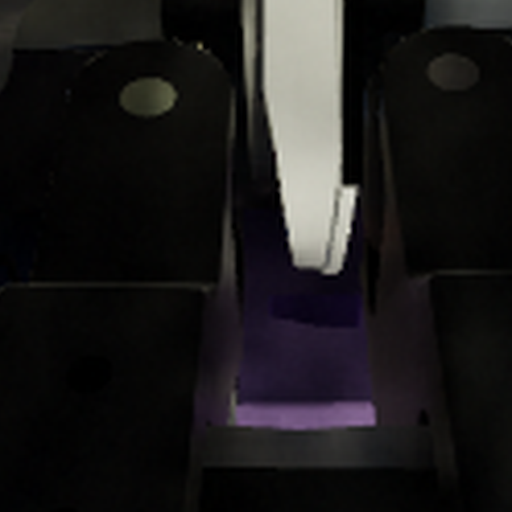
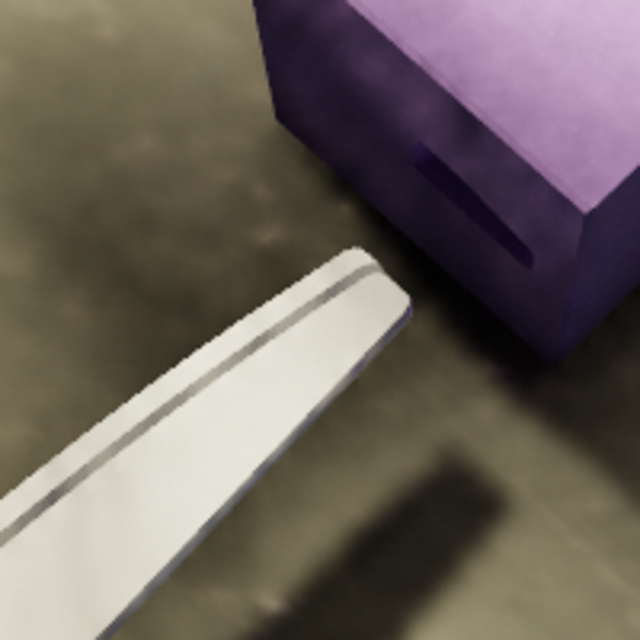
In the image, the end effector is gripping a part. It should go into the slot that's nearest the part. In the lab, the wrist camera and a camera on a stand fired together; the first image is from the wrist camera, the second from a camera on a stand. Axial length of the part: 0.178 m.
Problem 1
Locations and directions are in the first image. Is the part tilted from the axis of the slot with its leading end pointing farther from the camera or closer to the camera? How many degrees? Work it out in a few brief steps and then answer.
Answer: If it were straight, the part would be seen about 41° from end-on
It's seen about 38° from end-on
Its back end leans 41 - 38 = 3° closer to the camera, so its leading end points farther from the camera
Final answer: Farther, 3°
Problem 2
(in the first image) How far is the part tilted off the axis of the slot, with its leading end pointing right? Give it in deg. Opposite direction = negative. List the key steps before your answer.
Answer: Leading end at [317, 264]
30 mm back along its center line: [317, 114]
If it were straight, that would be at [314, 104]
The difference has a component of 3.2 px right
At about 8.11 px/mm, that's 3.2 / 8.11 = 0.4 mm
Its back end leans asin(0.4 / 30) = 1° that way, so its leading end points left
Final answer: -1
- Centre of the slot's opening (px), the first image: [314, 310]
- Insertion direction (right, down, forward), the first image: [0.05, 0.77, 0.64]
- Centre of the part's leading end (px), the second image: [385, 277]
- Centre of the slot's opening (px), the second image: [473, 205]
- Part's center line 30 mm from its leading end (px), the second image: [86, 534]
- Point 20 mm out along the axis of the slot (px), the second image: [293, 369]
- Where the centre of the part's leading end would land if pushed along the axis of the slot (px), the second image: [467, 201]
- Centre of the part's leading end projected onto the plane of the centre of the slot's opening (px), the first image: [318, 308]
